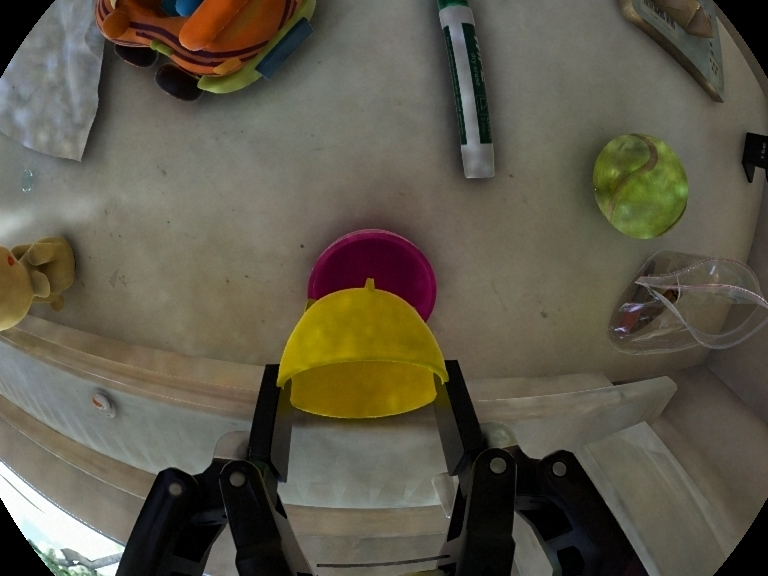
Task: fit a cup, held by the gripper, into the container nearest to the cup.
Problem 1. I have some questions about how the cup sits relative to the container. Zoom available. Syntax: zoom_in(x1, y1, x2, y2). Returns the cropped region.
zoom_in(270, 200, 520, 450)
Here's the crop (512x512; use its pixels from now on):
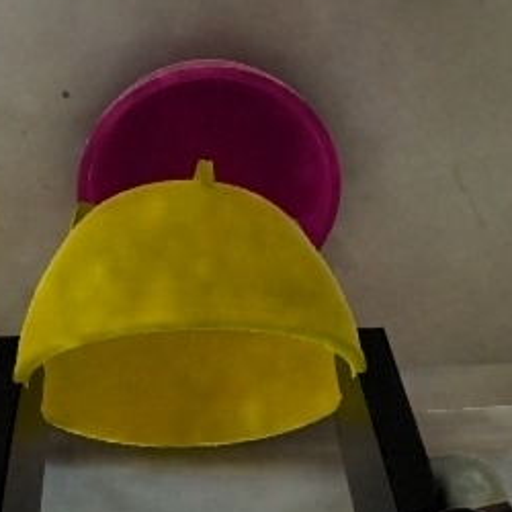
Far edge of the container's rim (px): [219, 301]
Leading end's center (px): [184, 234]
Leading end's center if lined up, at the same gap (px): [215, 233]
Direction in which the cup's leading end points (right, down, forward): [-0.08, -0.76, 0.64]
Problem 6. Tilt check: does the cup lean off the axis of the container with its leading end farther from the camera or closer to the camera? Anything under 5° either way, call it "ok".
Closer
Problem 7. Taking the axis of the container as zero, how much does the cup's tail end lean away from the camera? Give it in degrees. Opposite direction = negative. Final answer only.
25
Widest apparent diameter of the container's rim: 247 px
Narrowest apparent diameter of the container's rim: 221 px
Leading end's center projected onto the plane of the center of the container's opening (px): [182, 200]
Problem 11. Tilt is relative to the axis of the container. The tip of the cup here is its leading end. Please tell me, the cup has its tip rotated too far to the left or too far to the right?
Too far to the right.
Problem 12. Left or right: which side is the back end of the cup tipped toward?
Left
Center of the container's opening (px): [210, 200]
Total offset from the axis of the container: 6 mm
